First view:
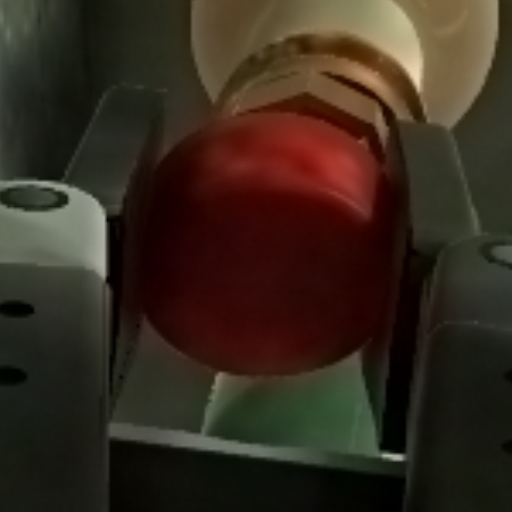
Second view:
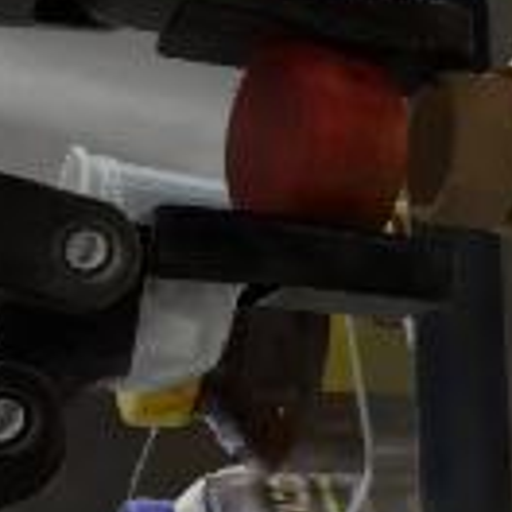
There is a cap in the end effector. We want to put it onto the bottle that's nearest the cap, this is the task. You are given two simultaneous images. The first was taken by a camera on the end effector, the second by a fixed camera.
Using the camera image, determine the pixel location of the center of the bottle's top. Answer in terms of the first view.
(299, 187)
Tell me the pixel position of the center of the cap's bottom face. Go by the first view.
(267, 212)
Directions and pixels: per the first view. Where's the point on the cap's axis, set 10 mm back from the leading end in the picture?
(258, 268)
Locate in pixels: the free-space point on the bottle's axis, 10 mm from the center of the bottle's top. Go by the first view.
(292, 219)
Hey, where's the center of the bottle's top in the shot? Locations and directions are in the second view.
(428, 144)
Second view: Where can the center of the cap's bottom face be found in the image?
(356, 157)
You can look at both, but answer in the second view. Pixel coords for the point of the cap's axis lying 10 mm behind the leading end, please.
(288, 144)
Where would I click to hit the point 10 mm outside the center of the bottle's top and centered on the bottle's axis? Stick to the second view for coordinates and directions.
(356, 137)
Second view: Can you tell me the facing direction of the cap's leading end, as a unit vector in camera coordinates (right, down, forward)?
[0.81, 0.23, 0.54]
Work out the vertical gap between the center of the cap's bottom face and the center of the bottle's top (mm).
9.8
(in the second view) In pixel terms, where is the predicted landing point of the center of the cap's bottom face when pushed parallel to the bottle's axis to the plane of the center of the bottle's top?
(427, 164)
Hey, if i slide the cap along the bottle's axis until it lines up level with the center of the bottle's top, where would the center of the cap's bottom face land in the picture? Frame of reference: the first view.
(275, 181)
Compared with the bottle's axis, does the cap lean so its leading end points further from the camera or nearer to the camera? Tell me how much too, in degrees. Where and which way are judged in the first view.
13.3° nearer
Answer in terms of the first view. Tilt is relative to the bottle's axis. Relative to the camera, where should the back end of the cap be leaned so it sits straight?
Toward the camera
